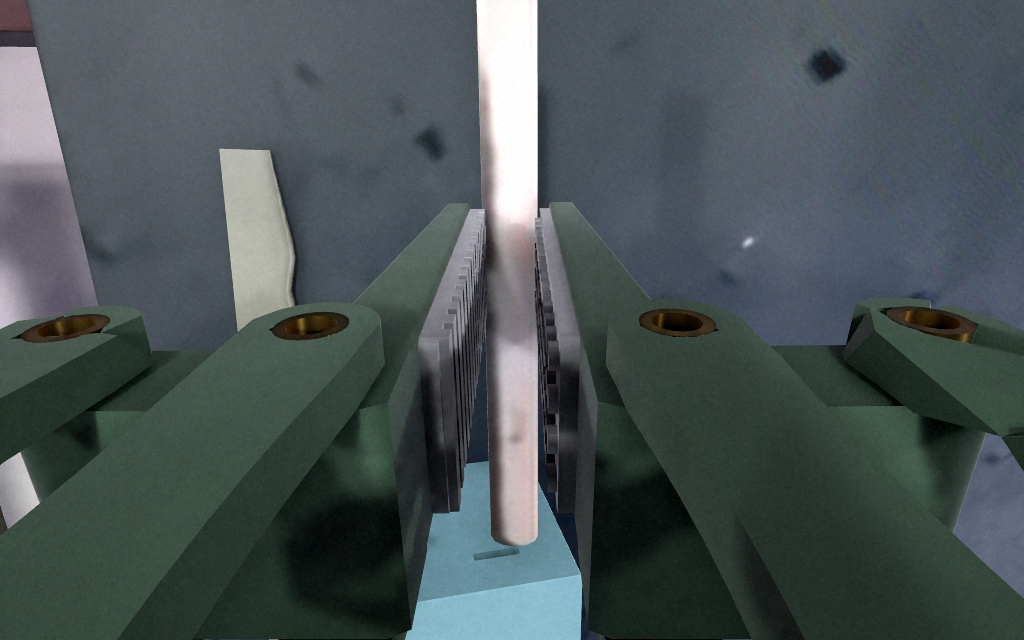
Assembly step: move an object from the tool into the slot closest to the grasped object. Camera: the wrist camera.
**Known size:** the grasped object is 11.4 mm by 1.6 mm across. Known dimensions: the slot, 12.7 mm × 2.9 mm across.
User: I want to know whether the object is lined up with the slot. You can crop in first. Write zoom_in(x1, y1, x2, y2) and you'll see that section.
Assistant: zoom_in(340, 310, 670, 640)
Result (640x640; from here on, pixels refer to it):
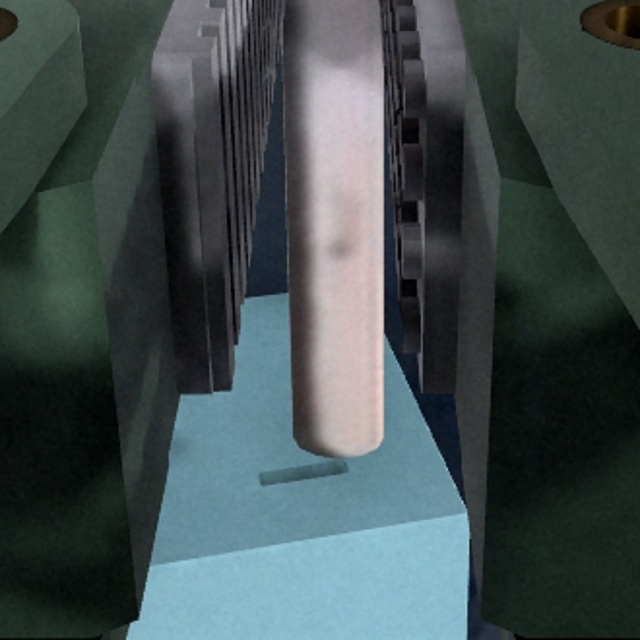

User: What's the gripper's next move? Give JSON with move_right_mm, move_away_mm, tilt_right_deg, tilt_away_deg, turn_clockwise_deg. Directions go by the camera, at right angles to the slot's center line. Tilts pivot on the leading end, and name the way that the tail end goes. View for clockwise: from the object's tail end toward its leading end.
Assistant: {"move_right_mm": -4.7, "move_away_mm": 13.1, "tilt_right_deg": 0, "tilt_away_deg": -1, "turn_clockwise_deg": -14}
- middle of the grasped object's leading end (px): (338, 456)
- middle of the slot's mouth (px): (303, 472)
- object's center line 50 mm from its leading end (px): (333, 79)
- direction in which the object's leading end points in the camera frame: [0.01, 0.96, 0.28]
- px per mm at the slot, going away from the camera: 4.8
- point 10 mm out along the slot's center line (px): (301, 411)
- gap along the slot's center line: 12.9 mm
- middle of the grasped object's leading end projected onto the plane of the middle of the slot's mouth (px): (339, 540)
